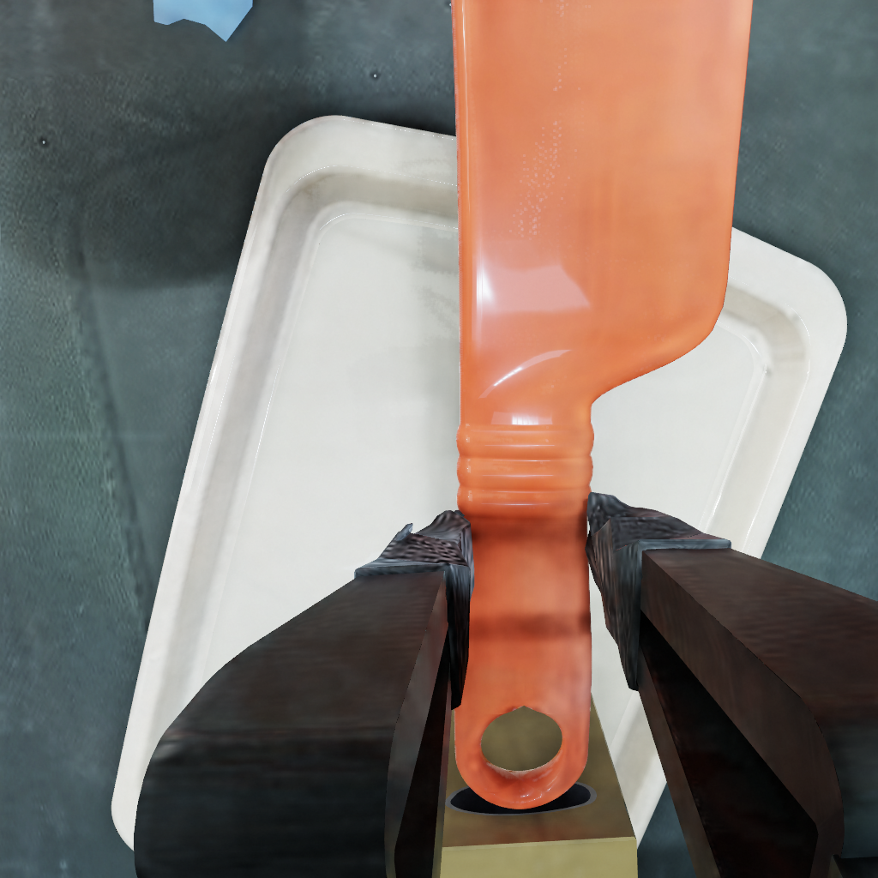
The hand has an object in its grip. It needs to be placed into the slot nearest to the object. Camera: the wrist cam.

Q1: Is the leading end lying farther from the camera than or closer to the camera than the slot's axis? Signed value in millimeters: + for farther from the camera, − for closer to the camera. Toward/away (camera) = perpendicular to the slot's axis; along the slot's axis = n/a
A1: -5.5
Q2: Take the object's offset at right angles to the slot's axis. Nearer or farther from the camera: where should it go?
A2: farther
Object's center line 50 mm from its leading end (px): (529, 579)
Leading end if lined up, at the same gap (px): (519, 781)
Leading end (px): (517, 799)
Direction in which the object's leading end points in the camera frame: [-0.01, 0.92, 0.38]
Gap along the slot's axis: 3.2 mm
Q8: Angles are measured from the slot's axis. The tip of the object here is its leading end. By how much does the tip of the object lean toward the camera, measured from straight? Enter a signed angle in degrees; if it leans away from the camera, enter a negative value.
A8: -9°
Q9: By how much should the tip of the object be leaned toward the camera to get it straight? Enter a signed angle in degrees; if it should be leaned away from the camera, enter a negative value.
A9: 9°
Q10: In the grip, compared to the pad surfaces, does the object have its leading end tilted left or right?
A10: Left
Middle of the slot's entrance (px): (519, 795)
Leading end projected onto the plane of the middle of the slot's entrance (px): (518, 813)
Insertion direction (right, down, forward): [0.07, 0.97, 0.23]
